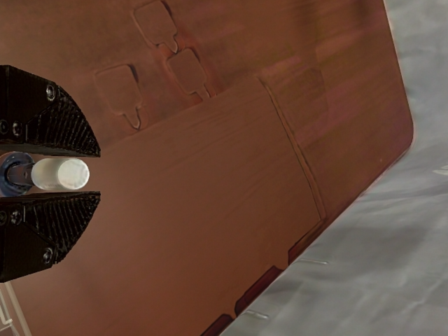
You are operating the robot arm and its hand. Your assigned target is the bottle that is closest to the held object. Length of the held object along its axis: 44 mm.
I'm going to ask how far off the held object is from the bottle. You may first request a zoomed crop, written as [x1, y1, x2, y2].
[0, 120, 100, 220]
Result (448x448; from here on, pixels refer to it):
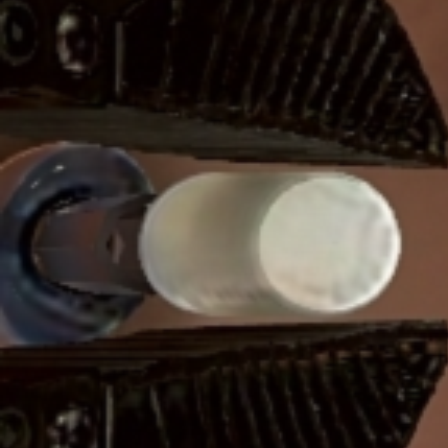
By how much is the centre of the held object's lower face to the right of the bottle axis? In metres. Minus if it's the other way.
0.0043
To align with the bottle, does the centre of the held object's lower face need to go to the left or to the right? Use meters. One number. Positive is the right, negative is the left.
-0.0043
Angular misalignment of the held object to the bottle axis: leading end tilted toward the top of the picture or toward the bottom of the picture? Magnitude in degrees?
up, 1°
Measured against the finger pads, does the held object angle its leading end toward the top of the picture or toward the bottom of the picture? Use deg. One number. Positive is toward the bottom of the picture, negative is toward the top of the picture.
0
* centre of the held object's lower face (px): (216, 243)
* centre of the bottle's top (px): (151, 244)
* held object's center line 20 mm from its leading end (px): (263, 244)
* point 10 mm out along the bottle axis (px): (171, 243)
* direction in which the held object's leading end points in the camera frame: [-0.63, 0.01, 0.78]
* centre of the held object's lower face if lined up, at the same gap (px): (178, 243)
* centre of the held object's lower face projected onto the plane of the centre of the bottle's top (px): (188, 244)
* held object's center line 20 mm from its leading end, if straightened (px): (264, 242)
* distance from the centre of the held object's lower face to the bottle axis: 0.0043 m
